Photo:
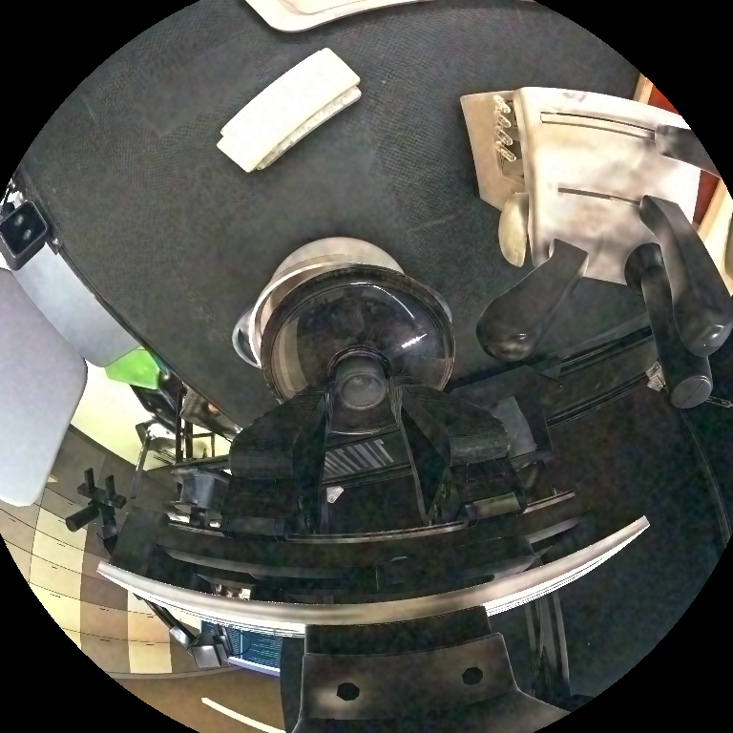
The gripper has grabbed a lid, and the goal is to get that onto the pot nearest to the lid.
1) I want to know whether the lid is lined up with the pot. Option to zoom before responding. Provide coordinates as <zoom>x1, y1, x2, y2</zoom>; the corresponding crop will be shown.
<zoom>190, 160, 590, 560</zoom>
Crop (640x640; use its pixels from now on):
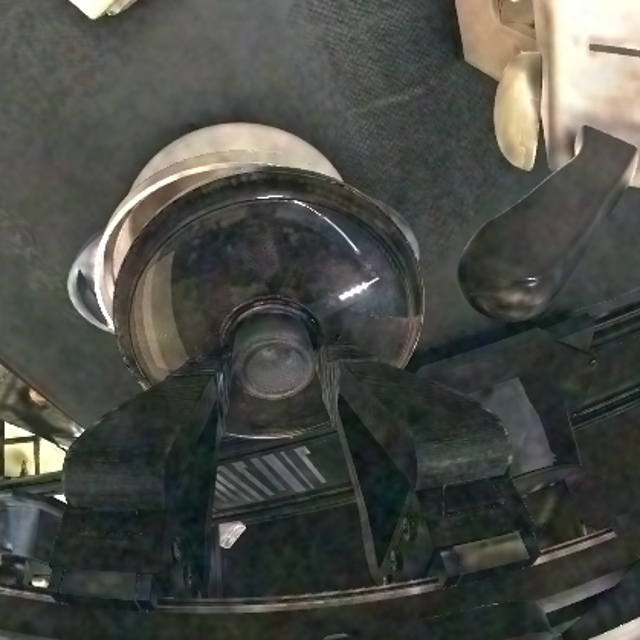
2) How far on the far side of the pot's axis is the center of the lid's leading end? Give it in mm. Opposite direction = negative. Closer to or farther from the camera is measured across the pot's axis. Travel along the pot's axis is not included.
-1
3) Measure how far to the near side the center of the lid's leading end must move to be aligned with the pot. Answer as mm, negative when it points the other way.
-1
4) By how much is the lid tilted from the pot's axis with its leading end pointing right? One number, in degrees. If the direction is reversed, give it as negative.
0
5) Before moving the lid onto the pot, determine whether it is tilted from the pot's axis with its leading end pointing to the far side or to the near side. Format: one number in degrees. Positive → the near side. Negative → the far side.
-14
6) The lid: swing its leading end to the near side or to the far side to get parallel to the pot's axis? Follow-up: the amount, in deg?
14° to the near side
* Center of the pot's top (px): (239, 297)
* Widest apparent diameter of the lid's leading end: 303 px
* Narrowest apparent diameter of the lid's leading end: 261 px
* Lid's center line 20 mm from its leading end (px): (273, 352)
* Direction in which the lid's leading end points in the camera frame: [-0.08, -0.55, 0.83]
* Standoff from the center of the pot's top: 15 mm
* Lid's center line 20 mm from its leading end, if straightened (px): (274, 363)
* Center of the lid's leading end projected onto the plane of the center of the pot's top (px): (267, 293)
